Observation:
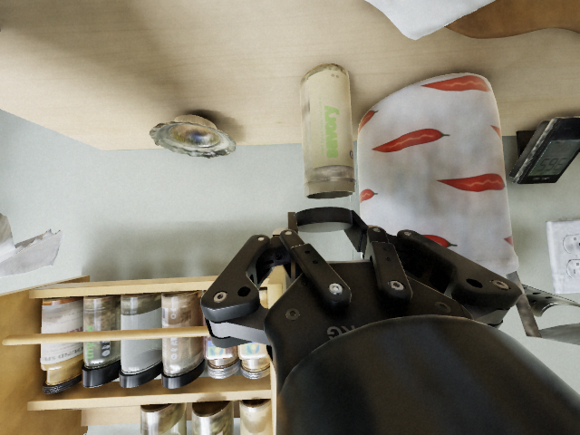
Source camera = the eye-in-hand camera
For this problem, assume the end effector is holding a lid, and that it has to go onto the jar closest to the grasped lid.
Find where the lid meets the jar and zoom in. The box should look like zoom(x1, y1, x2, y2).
zoom(270, 140, 410, 280)
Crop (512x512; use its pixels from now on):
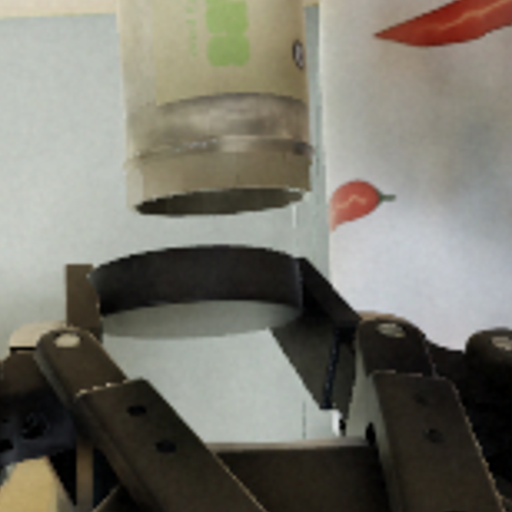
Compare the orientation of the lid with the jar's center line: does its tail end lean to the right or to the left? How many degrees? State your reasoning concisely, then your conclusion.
Leading end at [189, 275]
10 mm back along its center line: [192, 315]
If it were straight, that would be at [191, 316]
The difference has a component of 1.1 px to the right
At about 4.25 px/mm, that's 1.1 / 4.25 = 0.3 mm
Its tail end leans asin(0.3 / 10) = 2° that way, so its leading end points to the left
Final answer: 2° right
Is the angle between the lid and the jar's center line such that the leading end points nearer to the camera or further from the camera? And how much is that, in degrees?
11° further
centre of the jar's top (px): [217, 203]
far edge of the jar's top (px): [216, 216]
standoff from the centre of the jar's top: 17.4 mm
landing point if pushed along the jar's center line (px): [186, 203]
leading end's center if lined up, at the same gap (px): [221, 274]
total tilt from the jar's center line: 11°
